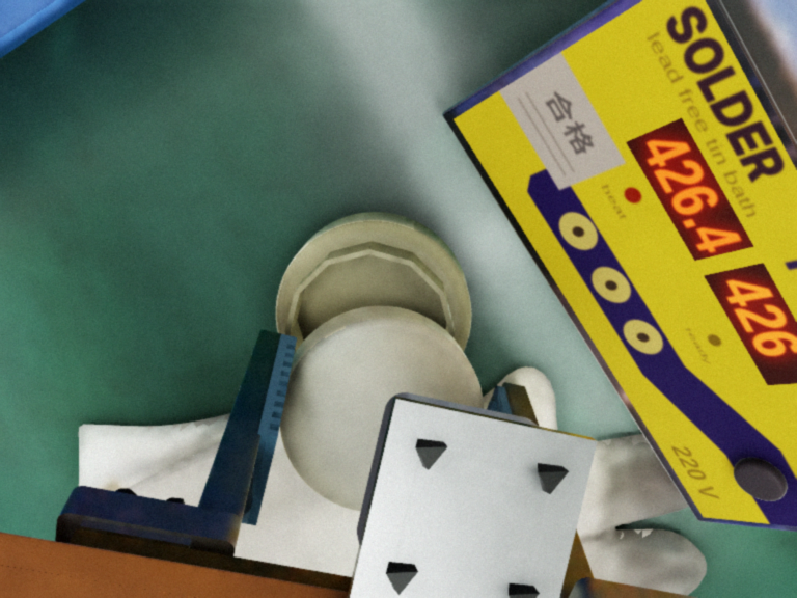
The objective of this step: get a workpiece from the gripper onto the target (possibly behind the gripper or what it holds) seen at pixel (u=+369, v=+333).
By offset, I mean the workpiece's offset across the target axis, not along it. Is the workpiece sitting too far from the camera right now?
Yes
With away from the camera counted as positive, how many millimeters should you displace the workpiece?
-16.1 mm
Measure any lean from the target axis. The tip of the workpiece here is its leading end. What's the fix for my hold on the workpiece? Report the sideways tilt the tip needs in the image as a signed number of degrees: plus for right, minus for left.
7°
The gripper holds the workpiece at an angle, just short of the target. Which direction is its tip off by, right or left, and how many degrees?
Left, 7 degrees
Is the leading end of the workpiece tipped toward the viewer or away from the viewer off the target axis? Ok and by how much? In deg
5 deg away
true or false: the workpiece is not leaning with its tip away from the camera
false
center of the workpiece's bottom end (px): (378, 399)
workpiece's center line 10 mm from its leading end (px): (381, 412)
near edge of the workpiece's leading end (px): (396, 305)
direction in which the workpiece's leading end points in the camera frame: [-0.10, -0.19, 0.98]
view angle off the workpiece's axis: 19 deg
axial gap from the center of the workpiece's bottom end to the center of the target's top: 6.1 mm
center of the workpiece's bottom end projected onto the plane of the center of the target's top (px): (380, 391)
